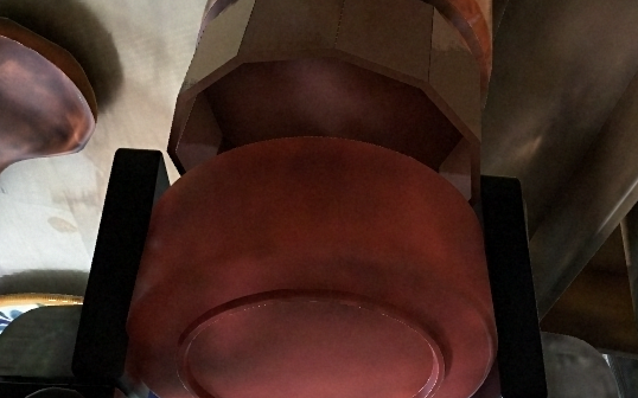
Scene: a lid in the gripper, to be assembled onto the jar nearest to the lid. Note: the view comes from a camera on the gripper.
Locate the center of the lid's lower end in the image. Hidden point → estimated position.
(314, 265)
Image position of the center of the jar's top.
(322, 174)
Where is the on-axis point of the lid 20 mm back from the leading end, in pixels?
(311, 370)
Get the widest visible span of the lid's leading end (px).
338 px
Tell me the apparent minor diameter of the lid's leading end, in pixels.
216 px
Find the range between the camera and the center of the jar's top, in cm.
10.0 cm
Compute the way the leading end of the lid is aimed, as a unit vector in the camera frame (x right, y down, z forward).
[0.01, -0.74, 0.68]
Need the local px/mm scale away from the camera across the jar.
4.0
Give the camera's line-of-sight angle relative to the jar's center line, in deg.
50°
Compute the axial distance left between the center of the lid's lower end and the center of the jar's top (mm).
8.0 mm
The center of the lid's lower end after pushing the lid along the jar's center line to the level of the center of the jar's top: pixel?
(321, 227)
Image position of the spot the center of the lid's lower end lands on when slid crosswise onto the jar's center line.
(314, 215)
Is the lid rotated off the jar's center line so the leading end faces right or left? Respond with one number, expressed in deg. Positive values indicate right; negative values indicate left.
-7
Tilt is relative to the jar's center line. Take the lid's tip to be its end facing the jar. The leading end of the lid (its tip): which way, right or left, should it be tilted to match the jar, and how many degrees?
Right, 7°
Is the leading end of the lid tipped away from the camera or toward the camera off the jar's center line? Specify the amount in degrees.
Away, 8°
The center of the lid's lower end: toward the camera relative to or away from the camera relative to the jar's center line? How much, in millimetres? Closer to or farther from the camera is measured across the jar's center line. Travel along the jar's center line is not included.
Away, 14.3 mm
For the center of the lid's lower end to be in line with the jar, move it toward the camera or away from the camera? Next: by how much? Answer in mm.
Toward, 14.3 mm
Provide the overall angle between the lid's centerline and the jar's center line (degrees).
10°
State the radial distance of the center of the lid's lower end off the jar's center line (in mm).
14.4 mm
